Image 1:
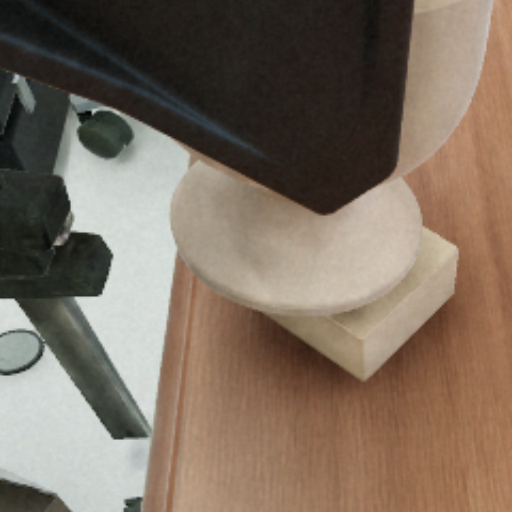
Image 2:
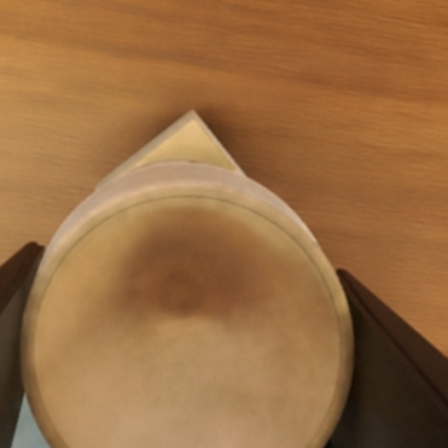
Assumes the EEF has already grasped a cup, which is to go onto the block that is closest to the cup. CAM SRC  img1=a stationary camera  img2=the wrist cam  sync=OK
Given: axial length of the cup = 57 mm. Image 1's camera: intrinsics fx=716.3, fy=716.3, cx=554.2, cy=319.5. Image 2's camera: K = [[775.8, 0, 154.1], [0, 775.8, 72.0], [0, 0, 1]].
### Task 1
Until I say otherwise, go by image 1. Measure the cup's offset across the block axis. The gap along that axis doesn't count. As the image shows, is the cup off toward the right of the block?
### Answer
No
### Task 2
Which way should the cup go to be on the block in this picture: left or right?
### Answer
right
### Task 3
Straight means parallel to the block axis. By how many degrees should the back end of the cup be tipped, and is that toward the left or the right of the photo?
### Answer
5.2°, toward the left.
